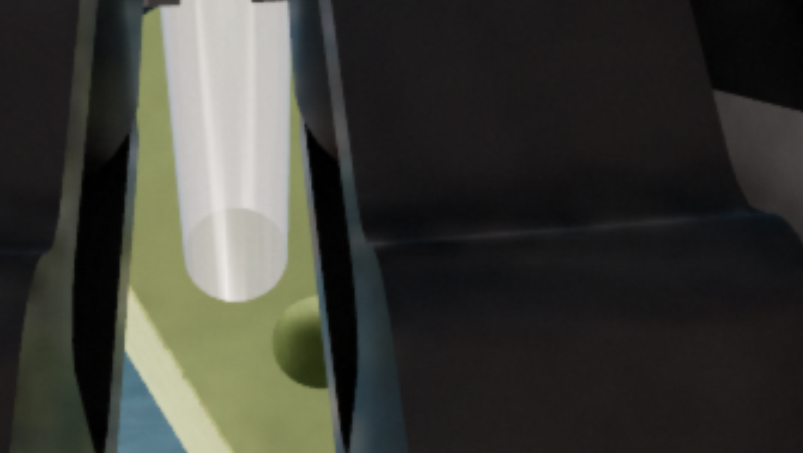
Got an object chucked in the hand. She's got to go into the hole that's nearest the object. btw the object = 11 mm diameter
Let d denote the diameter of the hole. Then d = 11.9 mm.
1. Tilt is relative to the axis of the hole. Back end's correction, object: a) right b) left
b
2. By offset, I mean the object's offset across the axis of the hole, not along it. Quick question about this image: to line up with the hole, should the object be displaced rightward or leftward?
It should be displaced rightward.
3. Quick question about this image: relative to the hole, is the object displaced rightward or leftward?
It's displaced leftward.
